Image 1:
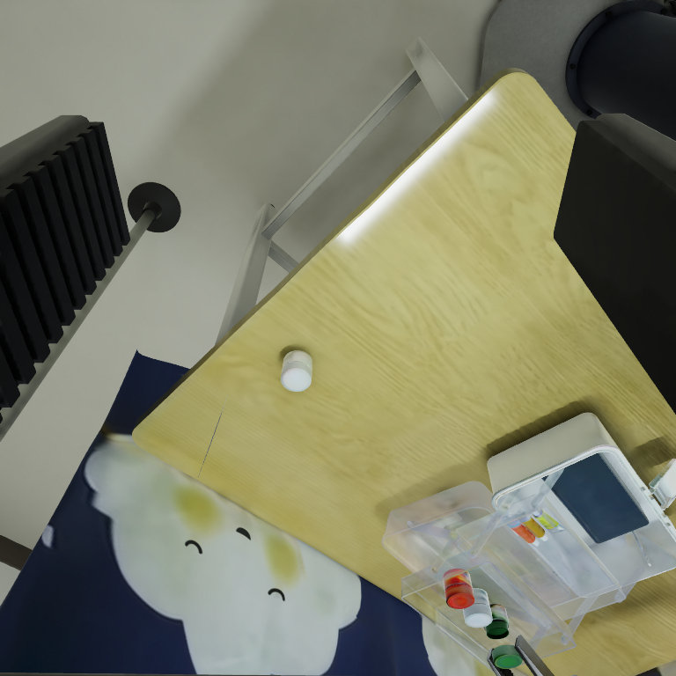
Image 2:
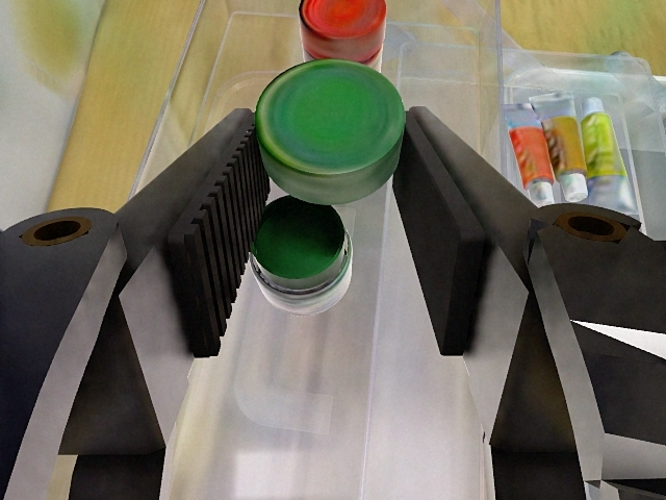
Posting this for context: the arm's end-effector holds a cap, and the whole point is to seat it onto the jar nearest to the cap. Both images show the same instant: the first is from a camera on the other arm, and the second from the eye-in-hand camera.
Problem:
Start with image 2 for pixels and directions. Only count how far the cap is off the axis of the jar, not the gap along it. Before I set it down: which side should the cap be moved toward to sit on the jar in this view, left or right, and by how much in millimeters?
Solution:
Left, 12 millimeters
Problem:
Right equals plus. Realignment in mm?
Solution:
-12 mm
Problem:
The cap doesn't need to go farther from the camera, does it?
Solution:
No, it doesn't.
